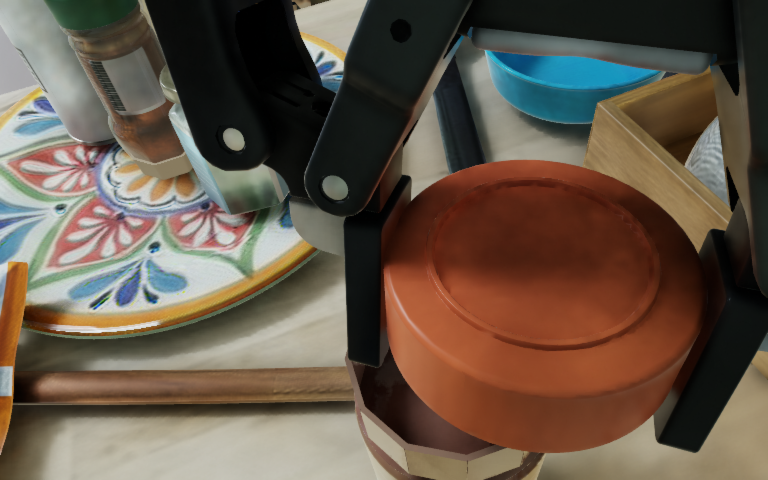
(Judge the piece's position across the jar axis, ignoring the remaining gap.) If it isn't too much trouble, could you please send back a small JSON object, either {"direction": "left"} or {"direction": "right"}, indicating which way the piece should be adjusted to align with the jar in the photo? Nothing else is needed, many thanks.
{"direction": "left"}
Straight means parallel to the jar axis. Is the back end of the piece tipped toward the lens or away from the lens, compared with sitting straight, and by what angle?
Away from the lens, 4°
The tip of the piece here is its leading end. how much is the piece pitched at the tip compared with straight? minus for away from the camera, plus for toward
+4°
